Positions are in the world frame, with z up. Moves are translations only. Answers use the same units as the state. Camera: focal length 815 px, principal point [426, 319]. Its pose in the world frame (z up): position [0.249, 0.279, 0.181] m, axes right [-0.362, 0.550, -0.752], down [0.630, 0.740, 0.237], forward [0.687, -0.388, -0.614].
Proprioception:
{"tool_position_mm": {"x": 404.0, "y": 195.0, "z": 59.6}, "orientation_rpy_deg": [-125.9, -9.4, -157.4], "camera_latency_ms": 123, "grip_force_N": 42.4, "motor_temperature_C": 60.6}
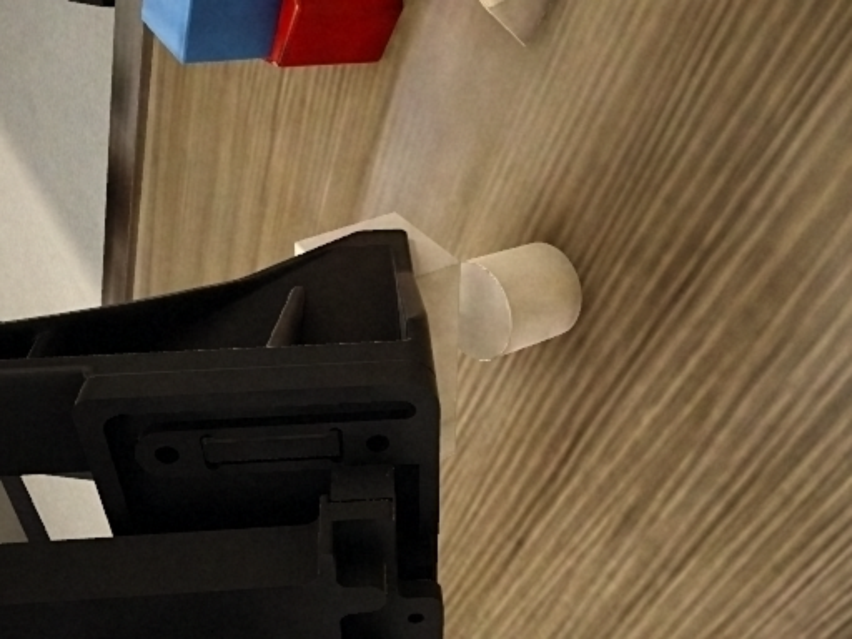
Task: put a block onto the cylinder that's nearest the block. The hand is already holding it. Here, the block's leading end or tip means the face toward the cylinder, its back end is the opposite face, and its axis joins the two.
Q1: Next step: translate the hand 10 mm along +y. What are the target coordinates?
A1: {"x": 404.0, "y": 205.0, "z": 59.6}
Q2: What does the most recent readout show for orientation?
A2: [-125.9, -9.4, -157.4]
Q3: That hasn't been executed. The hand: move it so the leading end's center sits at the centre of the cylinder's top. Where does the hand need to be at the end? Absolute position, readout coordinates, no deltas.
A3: {"x": 404.8, "y": 191.7, "z": 39.5}
